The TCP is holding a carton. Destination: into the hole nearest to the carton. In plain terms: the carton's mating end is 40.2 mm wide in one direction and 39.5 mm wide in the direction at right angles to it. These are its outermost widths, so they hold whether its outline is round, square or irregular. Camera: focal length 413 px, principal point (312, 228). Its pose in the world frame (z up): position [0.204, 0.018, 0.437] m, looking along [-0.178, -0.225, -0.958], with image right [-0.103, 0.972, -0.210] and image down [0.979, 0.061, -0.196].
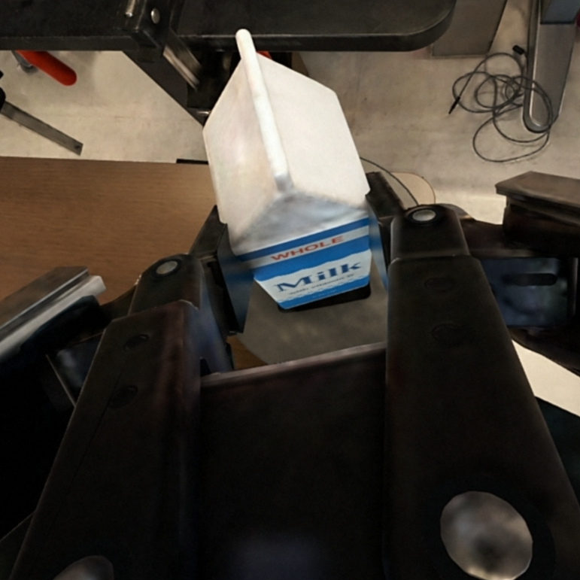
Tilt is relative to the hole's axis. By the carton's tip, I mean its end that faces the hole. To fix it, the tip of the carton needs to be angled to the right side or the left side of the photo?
It needs to be angled to the right side.
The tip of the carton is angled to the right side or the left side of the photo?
It is angled to the left side.
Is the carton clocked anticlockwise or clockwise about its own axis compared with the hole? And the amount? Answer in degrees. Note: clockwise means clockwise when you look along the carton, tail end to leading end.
anticlockwise, 7°
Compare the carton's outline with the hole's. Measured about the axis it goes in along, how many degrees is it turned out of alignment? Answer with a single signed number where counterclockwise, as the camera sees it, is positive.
+7 degrees
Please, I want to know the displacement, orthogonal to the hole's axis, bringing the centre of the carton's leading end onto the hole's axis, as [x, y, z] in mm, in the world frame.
[0.5, -0.1, 0.0]
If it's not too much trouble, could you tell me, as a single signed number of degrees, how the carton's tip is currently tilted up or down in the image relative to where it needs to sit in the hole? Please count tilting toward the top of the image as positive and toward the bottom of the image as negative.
-10°
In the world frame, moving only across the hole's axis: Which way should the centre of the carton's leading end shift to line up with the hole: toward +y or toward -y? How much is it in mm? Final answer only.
0 mm
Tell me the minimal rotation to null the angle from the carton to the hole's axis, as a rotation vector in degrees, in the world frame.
[4, 10, 0]
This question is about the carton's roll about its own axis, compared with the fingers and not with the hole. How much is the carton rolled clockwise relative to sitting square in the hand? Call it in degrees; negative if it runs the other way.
-5
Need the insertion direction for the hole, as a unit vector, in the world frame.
[0.00, 0.00, -1.00]
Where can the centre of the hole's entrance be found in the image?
(316, 258)
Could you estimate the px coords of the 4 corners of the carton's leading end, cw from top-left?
(262, 227), (343, 204), (370, 285), (282, 310)
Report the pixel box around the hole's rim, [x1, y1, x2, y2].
[265, 202, 373, 315]
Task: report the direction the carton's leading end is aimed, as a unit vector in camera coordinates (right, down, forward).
[0.11, 0.36, 0.93]
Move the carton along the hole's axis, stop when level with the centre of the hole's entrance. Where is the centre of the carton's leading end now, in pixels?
(317, 257)
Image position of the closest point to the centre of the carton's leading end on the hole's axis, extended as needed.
(314, 256)
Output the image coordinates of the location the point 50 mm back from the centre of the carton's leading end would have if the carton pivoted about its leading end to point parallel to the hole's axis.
(282, 234)
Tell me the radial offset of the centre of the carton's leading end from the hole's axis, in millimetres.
1 mm
